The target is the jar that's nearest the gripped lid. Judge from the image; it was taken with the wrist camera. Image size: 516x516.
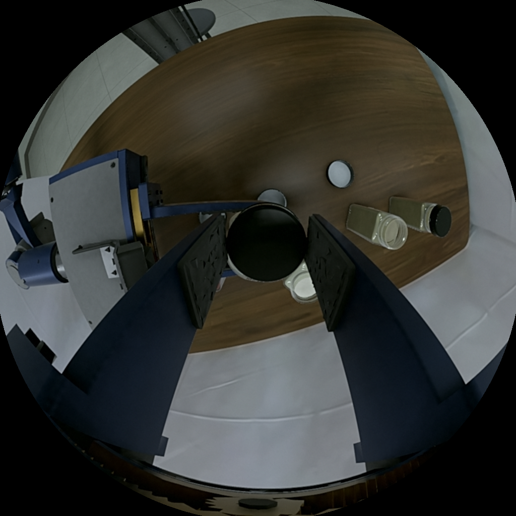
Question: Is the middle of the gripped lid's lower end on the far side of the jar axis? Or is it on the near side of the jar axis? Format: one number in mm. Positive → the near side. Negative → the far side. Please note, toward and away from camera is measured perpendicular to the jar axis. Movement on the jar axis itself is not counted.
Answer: 11
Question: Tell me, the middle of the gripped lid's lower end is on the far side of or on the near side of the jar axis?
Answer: Near side
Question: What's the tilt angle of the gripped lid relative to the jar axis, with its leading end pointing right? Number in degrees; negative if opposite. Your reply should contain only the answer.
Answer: 0
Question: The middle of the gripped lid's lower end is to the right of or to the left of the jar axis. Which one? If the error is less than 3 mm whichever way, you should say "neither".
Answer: Right
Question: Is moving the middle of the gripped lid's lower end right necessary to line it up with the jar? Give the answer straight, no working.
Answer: No
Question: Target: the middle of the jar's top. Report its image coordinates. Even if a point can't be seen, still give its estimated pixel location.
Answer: [255, 254]
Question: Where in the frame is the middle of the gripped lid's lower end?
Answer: [266, 239]
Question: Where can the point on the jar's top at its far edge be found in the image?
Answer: [253, 281]
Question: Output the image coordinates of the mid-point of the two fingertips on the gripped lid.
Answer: [266, 238]
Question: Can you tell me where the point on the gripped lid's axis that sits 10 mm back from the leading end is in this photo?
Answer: [266, 244]
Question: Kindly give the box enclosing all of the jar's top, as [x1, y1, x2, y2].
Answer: [226, 224, 286, 281]
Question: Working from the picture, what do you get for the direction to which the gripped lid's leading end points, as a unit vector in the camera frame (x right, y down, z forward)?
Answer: [0.06, -0.35, 0.94]
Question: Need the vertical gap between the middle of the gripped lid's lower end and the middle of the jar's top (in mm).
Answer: 3 mm
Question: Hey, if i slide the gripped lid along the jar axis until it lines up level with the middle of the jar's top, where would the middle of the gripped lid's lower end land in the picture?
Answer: [266, 238]
